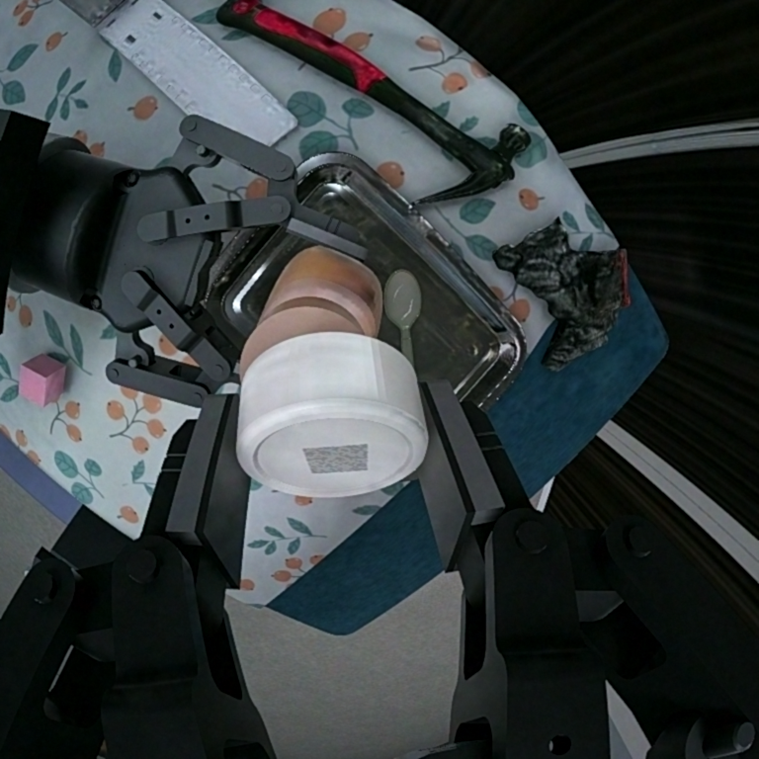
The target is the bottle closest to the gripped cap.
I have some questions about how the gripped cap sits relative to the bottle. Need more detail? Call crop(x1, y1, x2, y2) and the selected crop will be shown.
crop(90, 250, 430, 590)
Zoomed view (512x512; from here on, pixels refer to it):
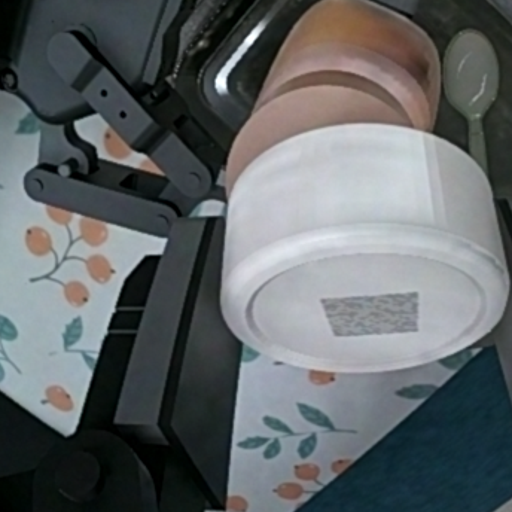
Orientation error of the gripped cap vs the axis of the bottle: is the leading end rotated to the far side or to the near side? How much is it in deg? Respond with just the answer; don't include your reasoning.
near side, 29.9 degrees
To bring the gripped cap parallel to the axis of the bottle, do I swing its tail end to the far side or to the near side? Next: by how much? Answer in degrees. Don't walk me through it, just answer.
near side, 29.9 degrees
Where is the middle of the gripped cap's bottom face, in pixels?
(361, 218)
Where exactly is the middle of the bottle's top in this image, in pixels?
(327, 189)
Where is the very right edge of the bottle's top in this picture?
(432, 193)
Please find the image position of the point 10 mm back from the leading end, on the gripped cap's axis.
(364, 272)
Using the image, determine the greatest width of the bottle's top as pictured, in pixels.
206 px
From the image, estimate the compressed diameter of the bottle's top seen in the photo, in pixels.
194 px
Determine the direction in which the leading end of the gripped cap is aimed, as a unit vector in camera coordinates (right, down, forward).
[-0.12, -0.77, 0.63]
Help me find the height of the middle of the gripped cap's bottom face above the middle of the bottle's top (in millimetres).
13 mm
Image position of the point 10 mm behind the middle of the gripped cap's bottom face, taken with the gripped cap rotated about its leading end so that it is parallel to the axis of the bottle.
(362, 245)
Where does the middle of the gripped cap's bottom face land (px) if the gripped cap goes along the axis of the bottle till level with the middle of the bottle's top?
(360, 190)
